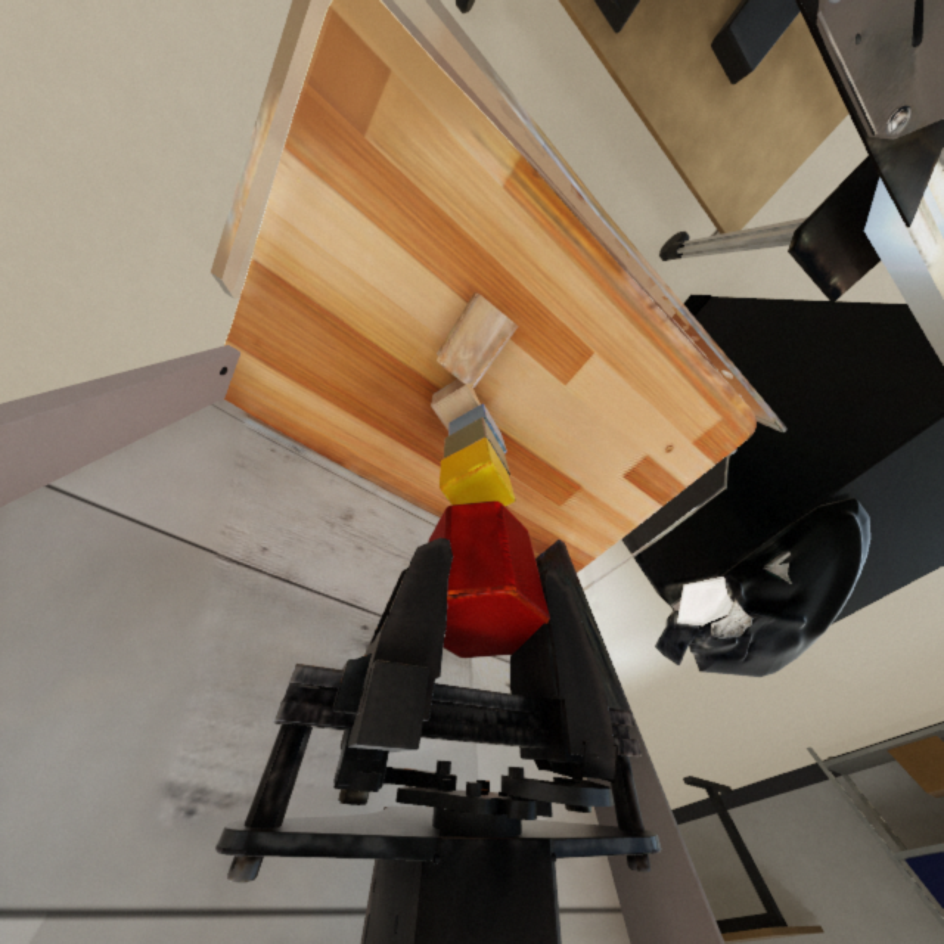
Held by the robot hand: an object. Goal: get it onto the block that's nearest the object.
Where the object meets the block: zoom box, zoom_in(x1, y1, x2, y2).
zoom_in(300, 390, 600, 690)
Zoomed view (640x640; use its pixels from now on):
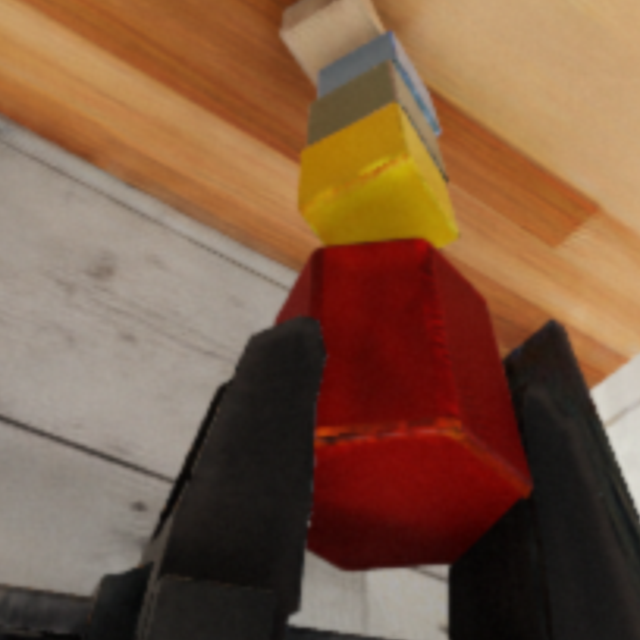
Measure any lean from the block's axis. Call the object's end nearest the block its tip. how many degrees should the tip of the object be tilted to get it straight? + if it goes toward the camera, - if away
-3°
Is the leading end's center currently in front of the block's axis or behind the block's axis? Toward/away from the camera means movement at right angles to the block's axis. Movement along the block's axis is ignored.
Behind
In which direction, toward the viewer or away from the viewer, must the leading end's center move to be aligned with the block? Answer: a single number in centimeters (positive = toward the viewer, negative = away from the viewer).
0.2
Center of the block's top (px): (380, 226)
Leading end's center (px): (380, 311)
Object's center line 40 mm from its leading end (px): (392, 504)
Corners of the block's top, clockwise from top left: (295, 210), (408, 153), (462, 240), (355, 290)
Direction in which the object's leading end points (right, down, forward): [-0.03, -0.56, 0.83]
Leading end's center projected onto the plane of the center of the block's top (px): (372, 234)
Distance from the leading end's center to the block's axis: 0.3 cm
